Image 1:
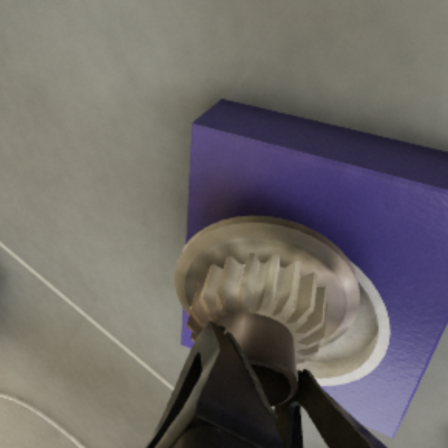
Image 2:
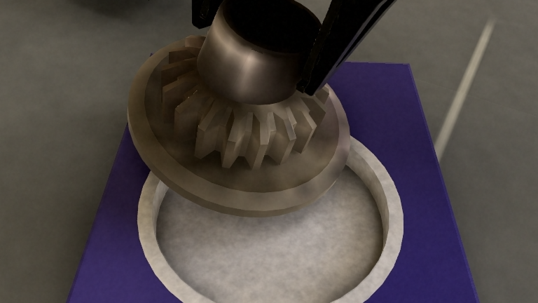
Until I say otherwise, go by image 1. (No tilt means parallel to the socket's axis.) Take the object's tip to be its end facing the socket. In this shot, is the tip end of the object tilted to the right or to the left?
It's tilted to the left.
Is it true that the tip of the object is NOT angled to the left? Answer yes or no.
no
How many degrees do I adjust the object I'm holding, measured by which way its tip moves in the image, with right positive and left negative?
13.9°
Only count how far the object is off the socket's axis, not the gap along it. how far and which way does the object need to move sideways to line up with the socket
15.5 mm right
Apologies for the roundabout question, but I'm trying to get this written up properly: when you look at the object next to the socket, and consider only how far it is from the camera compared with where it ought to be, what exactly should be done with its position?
Move it farther from the camera
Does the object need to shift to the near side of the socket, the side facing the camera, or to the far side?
far
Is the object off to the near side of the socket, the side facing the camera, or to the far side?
near
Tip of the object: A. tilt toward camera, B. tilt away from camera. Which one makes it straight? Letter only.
B
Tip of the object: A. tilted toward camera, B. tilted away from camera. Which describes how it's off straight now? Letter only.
A
